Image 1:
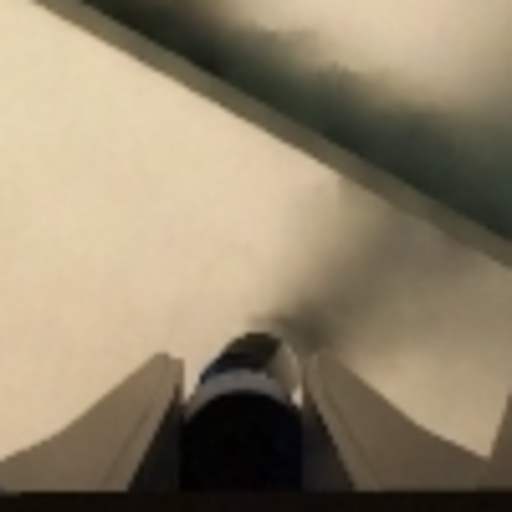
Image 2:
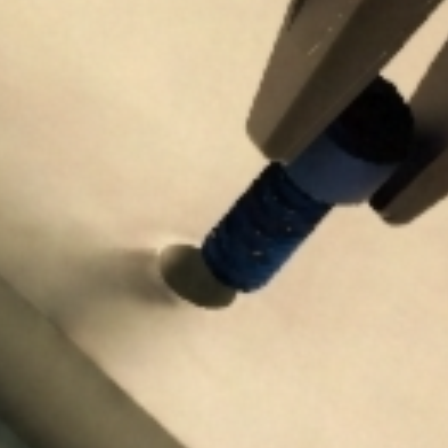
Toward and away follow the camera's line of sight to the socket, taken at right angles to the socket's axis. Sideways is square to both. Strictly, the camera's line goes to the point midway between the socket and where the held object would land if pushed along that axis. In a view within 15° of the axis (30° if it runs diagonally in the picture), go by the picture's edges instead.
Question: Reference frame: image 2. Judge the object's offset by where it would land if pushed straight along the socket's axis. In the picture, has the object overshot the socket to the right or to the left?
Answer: It has overshot to the right.

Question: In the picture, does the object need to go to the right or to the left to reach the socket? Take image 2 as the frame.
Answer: It needs to go to the left.

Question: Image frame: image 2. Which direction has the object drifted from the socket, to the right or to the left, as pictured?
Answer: It has drifted to the right.

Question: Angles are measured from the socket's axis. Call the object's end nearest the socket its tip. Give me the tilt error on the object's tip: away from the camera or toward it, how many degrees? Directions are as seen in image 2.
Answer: Away from the camera, 9°

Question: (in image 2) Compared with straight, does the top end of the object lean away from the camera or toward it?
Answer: toward

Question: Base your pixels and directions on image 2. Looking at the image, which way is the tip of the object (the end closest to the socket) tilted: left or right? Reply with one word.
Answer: left

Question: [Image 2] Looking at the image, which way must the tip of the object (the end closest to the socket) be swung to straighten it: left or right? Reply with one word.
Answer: right

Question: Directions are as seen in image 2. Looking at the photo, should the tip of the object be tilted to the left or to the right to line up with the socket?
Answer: To the right.
